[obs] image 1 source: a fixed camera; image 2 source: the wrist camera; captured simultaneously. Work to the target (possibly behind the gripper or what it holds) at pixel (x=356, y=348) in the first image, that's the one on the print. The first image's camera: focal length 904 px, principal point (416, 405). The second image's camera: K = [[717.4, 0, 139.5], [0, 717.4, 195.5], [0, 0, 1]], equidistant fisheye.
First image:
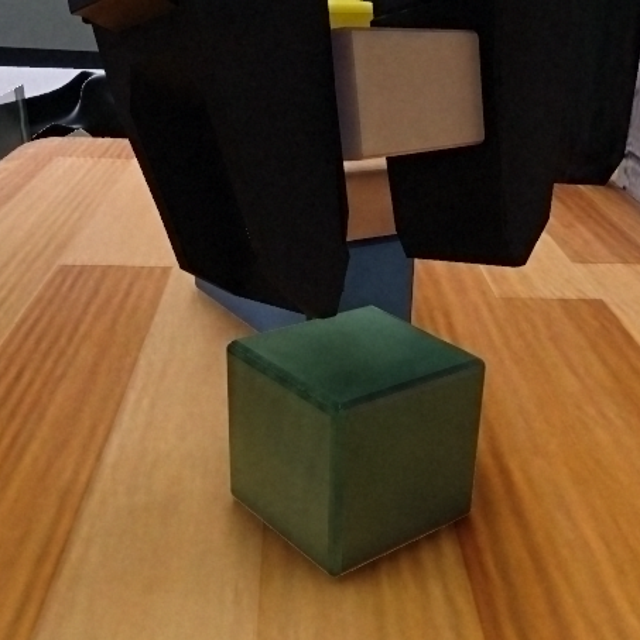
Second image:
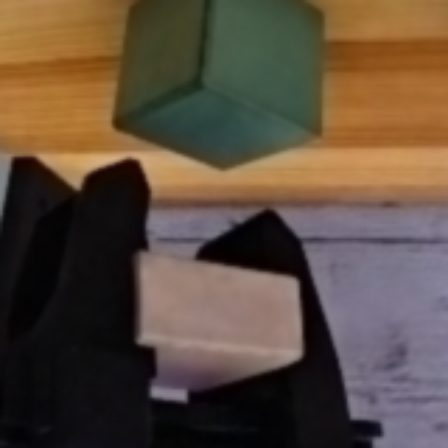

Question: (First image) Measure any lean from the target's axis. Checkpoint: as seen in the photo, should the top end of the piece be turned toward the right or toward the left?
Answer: right

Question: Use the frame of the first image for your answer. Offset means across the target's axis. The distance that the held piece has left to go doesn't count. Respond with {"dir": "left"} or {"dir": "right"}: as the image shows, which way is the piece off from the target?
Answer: {"dir": "left"}

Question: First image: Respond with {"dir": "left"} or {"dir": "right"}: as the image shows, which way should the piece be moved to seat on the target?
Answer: {"dir": "right"}

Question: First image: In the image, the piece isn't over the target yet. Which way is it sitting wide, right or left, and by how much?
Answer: Left, 1 mm

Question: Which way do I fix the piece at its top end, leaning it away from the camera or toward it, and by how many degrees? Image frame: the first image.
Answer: Toward the camera, 9°

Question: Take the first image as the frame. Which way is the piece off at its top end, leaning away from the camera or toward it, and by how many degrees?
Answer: Away from the camera, 9°

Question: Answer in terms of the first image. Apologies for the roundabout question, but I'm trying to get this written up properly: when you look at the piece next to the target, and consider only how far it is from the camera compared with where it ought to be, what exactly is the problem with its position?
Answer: It's too close to the camera

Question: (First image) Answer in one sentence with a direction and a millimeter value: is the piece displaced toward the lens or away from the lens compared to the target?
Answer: It is displaced 3 mm toward the lens.
